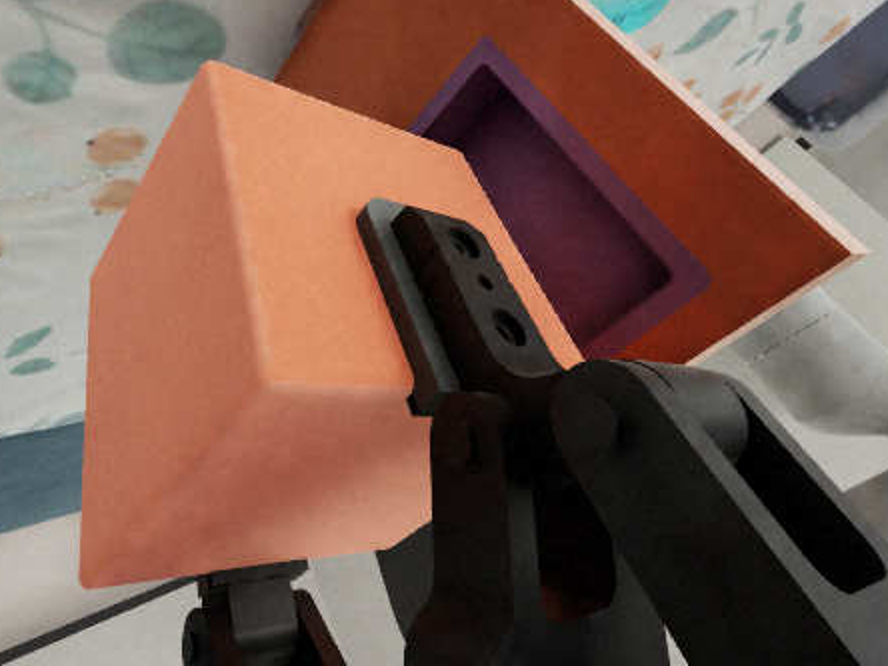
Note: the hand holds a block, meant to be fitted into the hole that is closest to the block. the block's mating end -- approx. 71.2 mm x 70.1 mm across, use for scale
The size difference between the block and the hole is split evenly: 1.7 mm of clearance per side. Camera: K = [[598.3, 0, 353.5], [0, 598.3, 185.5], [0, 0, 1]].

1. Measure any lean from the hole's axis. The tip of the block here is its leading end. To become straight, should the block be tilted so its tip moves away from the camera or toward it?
It should be tilted so its tip moves away from the camera.
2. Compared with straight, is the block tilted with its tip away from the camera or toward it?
It's tilted with its tip toward the camera.
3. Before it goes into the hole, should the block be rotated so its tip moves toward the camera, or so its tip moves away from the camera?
It should be rotated so its tip moves away from the camera.
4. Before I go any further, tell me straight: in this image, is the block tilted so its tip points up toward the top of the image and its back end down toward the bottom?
No
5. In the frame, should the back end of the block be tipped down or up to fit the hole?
down
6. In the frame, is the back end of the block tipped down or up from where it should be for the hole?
up
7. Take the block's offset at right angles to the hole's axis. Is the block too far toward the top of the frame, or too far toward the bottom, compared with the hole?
Too far toward the bottom
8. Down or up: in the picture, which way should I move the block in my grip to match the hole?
up
